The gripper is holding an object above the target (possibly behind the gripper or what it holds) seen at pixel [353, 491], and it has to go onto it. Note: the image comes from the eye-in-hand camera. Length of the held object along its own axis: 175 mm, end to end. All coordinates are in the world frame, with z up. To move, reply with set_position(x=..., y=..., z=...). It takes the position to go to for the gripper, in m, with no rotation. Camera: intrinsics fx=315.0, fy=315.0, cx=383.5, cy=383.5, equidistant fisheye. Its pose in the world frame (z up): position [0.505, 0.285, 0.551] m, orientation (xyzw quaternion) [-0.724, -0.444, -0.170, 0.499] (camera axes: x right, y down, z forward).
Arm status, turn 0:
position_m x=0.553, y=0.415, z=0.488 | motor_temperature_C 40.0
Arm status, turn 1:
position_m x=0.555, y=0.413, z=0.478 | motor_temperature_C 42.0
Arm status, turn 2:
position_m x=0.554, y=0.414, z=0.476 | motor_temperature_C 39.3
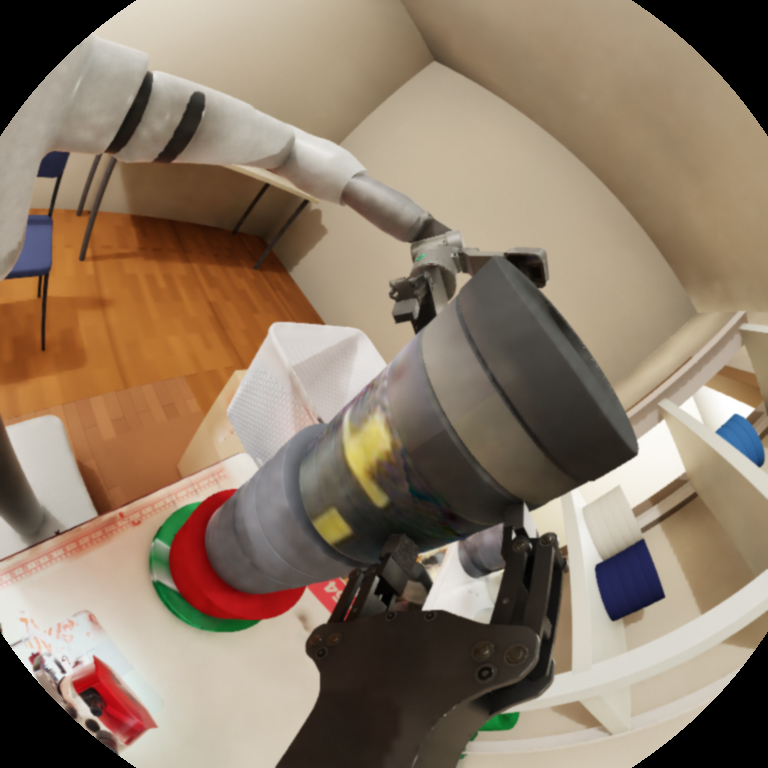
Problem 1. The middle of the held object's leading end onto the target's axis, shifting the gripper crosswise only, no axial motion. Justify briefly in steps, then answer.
Now at x=0.554, y=0.414, z=0.476
Move by x=-0.006, y=0.002, z=0.000
x: 0.554 - 0.006 = 0.548
y: 0.414 + 0.002 = 0.416
z: 0.476 + 0.000 = 0.476
Answer: set_position(x=0.548, y=0.416, z=0.476)
